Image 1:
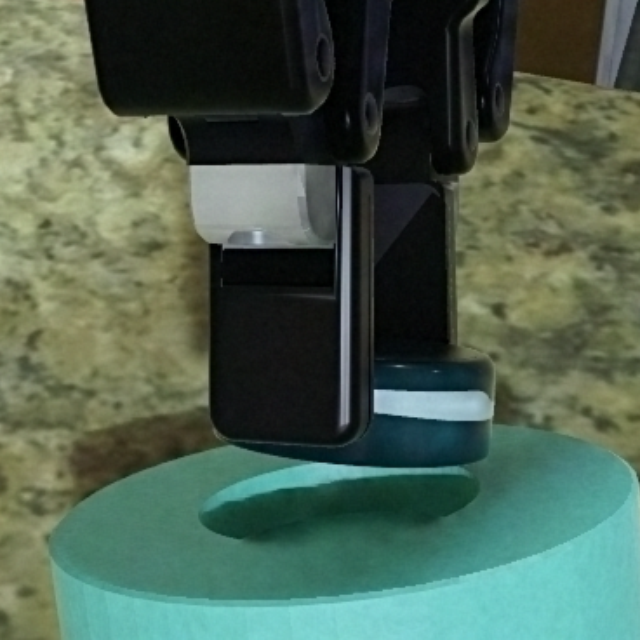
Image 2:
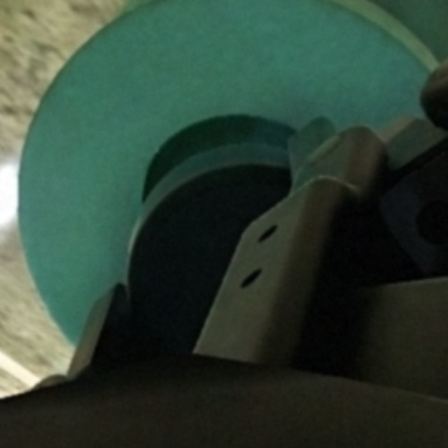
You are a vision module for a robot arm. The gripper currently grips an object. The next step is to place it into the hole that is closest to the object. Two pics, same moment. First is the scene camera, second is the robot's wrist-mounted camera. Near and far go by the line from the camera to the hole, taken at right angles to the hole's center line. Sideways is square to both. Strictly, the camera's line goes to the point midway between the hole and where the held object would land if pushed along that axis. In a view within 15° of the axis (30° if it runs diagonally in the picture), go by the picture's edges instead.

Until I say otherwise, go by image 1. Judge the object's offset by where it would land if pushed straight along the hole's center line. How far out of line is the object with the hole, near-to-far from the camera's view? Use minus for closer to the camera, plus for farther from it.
-0.9 mm

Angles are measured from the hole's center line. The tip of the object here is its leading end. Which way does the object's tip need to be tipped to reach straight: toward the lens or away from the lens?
Away from the lens, by 5°.

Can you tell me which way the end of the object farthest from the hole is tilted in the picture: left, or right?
Right

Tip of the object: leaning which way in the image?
Left

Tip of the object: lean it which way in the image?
Right

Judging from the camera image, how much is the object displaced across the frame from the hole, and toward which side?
2.8 mm toward the right

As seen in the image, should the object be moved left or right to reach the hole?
Left
